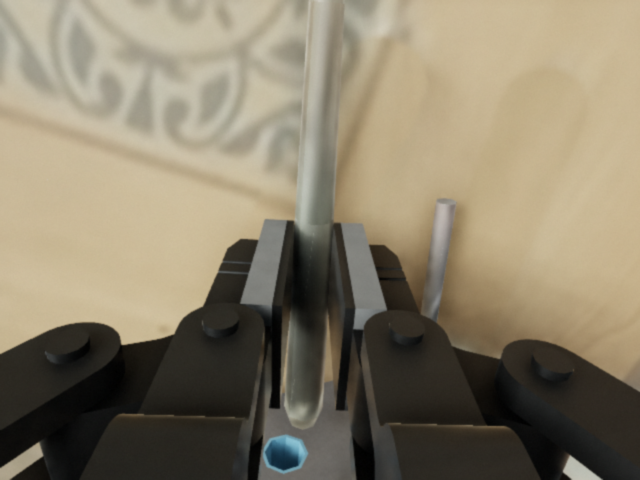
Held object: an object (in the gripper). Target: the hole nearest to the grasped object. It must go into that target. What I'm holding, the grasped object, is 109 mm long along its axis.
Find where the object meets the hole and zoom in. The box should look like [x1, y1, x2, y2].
[210, 270, 420, 480]
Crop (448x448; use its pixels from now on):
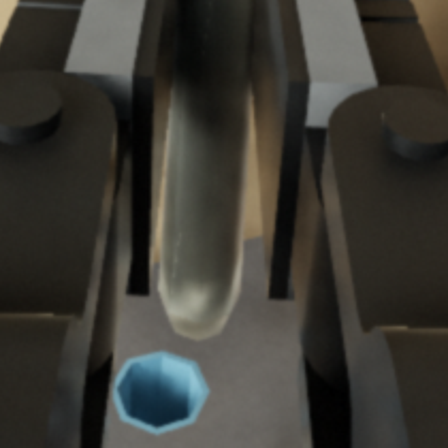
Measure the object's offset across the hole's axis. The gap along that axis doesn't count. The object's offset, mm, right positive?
4.4 mm
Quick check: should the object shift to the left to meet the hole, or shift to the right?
It should shift to the left.
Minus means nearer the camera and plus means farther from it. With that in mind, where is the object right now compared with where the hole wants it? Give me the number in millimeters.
+4.4 mm
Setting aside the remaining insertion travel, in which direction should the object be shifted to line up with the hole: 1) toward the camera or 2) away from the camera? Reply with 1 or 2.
1
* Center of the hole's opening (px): (159, 389)
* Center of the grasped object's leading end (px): (198, 316)
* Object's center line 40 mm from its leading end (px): (213, 54)
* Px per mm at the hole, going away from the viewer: 6.5
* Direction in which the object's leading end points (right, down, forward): [-0.06, 0.91, 0.41]
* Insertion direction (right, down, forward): [-0.07, 0.91, 0.41]
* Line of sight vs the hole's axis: 40°
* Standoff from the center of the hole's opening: 8.6 mm
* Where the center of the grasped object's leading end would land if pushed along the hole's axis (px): (194, 363)
